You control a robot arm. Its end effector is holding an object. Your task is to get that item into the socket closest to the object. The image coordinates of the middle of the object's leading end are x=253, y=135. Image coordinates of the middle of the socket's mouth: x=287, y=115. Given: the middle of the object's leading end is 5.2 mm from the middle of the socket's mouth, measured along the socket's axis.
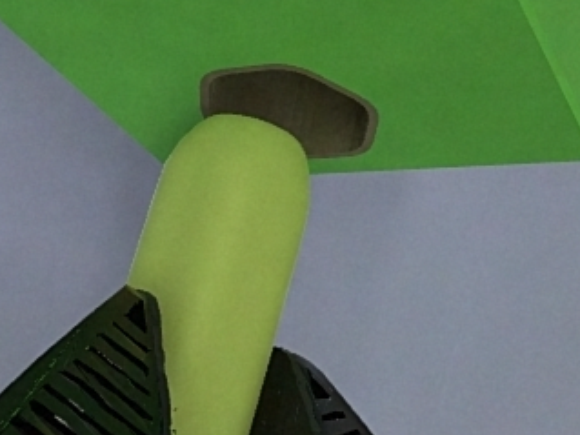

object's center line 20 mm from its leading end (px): x=211, y=277
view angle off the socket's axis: 62°
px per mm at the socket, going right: 7.4
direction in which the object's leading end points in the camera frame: [0.27, -0.93, 0.24]
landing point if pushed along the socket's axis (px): x=261, y=100
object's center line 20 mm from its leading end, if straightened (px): x=221, y=275

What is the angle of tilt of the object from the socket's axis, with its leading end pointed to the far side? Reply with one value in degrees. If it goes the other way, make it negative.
-6

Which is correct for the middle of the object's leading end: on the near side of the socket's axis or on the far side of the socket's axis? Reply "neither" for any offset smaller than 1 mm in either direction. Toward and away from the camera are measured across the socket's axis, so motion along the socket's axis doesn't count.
near side

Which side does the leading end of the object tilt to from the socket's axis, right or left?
right

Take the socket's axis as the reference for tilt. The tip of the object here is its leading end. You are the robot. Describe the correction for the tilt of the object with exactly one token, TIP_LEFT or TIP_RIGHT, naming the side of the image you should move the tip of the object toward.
TIP_LEFT
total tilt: 7°
